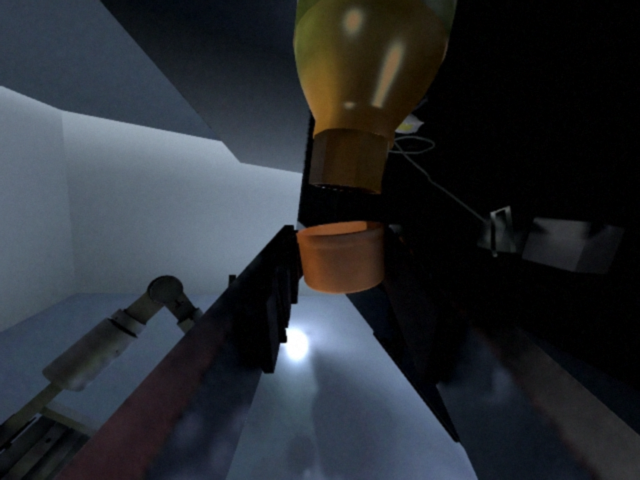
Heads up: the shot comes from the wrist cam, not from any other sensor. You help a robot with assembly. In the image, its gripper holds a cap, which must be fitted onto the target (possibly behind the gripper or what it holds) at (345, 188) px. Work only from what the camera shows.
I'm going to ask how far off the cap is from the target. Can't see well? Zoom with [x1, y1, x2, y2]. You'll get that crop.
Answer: [250, 150, 420, 320]
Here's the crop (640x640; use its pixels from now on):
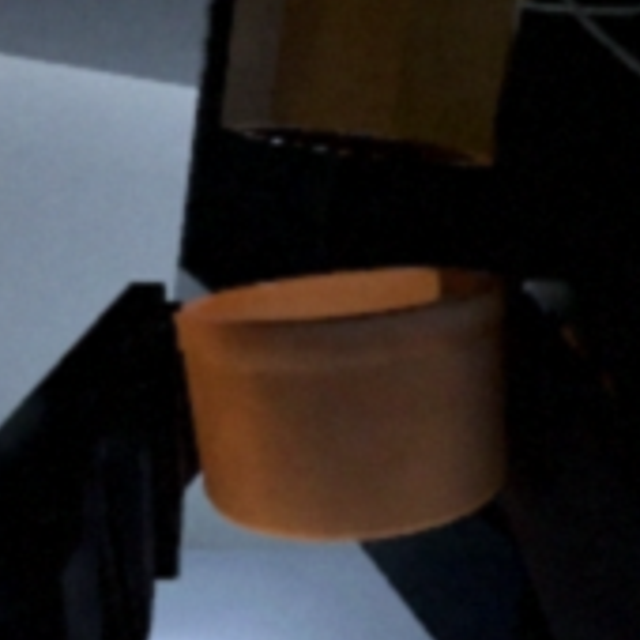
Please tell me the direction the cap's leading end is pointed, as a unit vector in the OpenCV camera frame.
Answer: [-0.11, -0.98, -0.19]
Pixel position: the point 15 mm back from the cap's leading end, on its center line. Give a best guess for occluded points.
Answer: (349, 441)
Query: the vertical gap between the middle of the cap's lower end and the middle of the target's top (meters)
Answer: 0.014 m
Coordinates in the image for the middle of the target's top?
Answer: (357, 146)
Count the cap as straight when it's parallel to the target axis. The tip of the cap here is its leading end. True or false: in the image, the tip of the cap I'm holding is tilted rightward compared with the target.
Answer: False
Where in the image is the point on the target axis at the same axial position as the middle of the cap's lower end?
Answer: (334, 293)
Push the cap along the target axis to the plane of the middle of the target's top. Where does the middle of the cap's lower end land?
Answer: (357, 146)
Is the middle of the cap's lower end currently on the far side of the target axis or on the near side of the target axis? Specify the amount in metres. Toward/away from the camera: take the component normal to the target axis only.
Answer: Hard to tell from this view: probably between 0.005 m to the near side and 0.016 m to the far side. A closer look or another angle would help.
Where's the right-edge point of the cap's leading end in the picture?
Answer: (500, 276)
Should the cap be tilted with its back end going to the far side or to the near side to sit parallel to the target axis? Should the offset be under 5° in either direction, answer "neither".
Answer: neither
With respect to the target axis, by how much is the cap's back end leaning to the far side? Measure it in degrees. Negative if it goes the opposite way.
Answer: 2
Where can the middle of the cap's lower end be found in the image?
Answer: (334, 292)
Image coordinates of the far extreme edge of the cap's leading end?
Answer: (336, 273)
